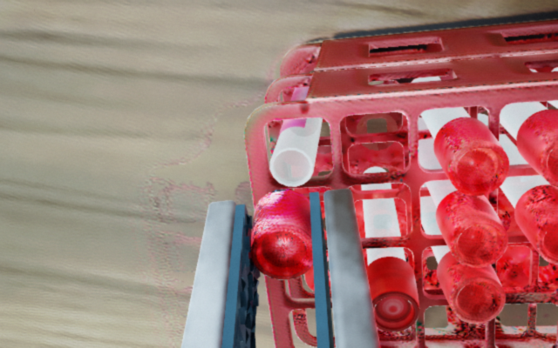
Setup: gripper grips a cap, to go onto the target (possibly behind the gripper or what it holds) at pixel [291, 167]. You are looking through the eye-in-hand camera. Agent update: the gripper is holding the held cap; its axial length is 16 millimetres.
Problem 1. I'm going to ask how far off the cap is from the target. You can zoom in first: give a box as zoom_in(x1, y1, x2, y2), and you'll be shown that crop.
zoom_in(190, 100, 350, 260)
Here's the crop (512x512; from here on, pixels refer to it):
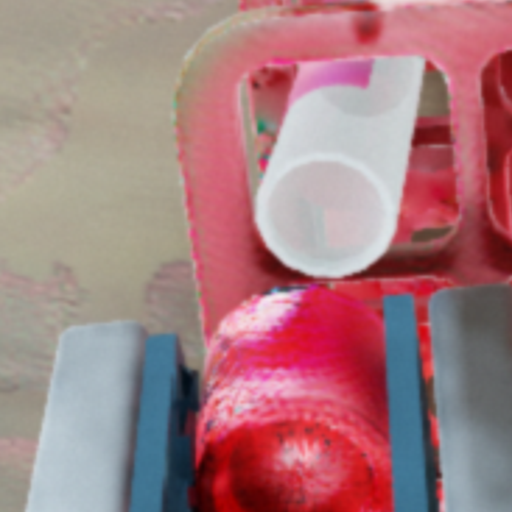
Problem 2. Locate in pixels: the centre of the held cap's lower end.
[304, 371]
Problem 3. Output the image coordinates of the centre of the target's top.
[325, 215]
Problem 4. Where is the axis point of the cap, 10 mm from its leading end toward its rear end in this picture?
[301, 442]
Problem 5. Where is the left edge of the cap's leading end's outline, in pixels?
[206, 350]
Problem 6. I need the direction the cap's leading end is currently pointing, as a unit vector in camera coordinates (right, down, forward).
[0.03, -0.43, 0.90]
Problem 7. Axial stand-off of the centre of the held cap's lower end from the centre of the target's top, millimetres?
18.3 mm
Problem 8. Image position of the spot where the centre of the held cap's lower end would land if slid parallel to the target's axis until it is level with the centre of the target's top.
[331, 263]
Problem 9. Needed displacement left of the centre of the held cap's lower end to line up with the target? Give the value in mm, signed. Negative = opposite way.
1.5
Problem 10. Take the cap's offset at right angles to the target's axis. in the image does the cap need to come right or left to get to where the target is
left
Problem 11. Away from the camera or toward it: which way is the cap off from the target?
away
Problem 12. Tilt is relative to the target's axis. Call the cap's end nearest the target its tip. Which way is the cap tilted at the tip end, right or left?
Left
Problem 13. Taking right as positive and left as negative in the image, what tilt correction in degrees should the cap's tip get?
5.6°
